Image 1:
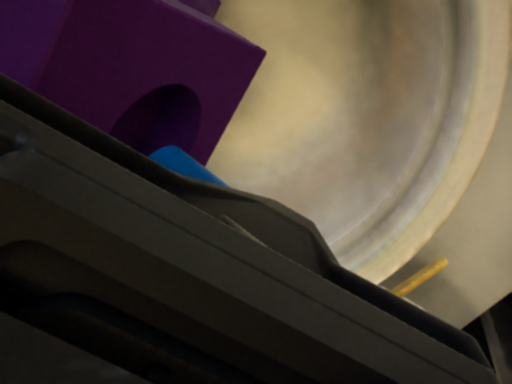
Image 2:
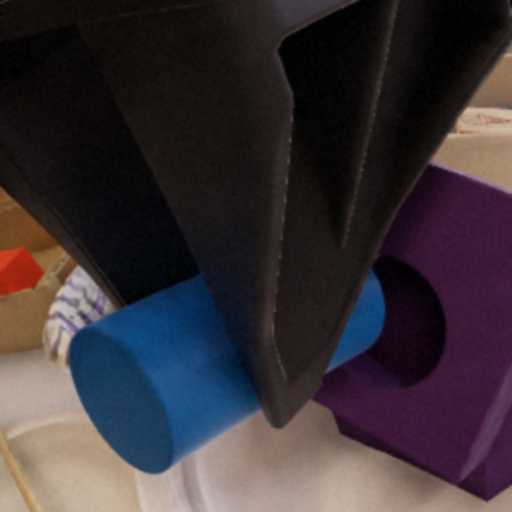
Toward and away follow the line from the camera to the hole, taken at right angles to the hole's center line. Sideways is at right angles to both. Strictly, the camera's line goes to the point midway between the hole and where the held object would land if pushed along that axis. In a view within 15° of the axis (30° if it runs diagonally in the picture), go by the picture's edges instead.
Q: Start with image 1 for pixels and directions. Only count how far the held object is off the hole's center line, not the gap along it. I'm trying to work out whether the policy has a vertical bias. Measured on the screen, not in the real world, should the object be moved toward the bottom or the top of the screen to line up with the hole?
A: Top
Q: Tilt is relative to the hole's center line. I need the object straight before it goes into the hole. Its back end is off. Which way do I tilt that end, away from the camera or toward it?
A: Toward the camera.
